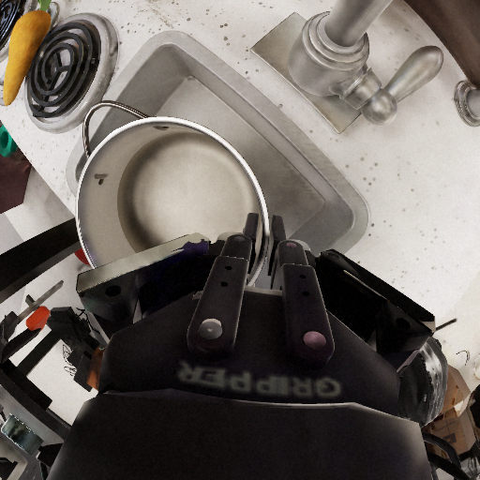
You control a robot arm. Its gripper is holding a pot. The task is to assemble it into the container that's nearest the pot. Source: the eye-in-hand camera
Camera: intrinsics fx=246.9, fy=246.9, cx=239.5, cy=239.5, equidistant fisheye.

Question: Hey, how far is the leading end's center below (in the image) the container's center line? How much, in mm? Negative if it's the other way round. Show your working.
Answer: Leading end at [188, 206], container at [197, 190]
Gap along the axis ≈ 7.8 mm
Pushed straight in, it lands at [191, 204]
Its miss has a component of 13.9 px toward the bottom of the picture
Scale that way ≈ 1.19 px/mm
Offset = 13.9 / 1.19 = 11.7 mm
Final answer: 11.7

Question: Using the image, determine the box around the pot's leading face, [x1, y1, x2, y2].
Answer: [133, 141, 253, 264]

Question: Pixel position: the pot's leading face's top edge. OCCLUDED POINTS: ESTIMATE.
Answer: [186, 141]

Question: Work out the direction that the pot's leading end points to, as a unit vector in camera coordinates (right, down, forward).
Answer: [0.12, -0.34, 0.93]

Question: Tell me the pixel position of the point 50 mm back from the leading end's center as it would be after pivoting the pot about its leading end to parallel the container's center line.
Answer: [164, 225]

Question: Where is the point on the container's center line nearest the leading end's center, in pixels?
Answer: [194, 192]

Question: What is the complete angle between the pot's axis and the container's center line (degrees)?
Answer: 1°
